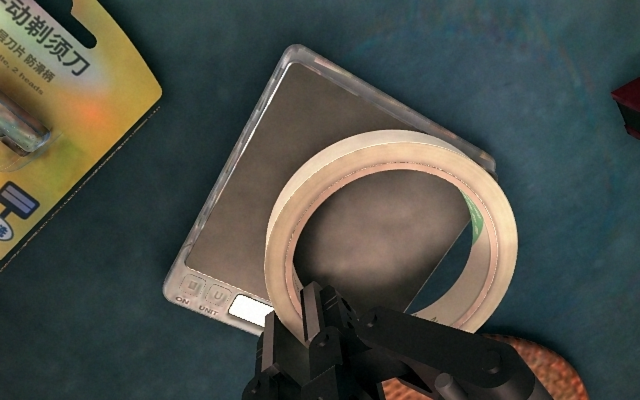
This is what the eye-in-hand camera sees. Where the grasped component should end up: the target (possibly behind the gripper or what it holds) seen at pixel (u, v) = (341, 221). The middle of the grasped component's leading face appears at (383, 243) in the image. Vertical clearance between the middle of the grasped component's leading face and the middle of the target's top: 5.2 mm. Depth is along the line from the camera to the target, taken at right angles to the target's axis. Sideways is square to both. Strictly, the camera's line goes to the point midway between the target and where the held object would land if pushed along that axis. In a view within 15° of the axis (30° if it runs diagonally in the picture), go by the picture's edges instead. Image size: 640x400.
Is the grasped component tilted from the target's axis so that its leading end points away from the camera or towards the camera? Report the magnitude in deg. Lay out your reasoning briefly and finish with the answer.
Leading end at (383, 243)
10 mm back along its center line: (387, 254)
If it were straight, that would be at (388, 254)
The difference has a component of 0.8 px towards the camera
At about 2.13 px/mm, that's 0.8 / 2.13 = 0.4 mm
Its tail end leans asin(0.4 / 10) = 2° that way, so its leading end points away from the camera
Answer: away, 2°
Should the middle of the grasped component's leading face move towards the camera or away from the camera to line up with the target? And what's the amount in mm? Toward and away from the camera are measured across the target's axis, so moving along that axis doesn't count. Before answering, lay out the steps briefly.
Leading end at (383, 243), target at (341, 221)
Gap along the axis ≈ 5.2 mm
Pushed straight on, it lands at (380, 238)
Its miss has a component of 29.9 px away from the camera
Scale that way ≈ 2.08 px/mm
Offset = 29.9 / 2.08 = 14.4 mm
Answer: towards, 14.4 mm
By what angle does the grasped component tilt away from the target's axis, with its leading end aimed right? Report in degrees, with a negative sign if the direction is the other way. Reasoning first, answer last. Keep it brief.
Leading end at (383, 243)
10 mm back along its center line: (387, 254)
If it were straight, that would be at (388, 254)
The difference has a component of 0.6 px left
At about 2.48 px/mm, that's 0.6 / 2.48 = 0.2 mm
Its tail end leans asin(0.2 / 10) = 1° that way, so its leading end points right
Answer: 1
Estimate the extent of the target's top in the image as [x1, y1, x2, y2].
[179, 54, 503, 349]
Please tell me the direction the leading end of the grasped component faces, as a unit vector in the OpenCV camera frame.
[-0.07, -0.36, 0.93]
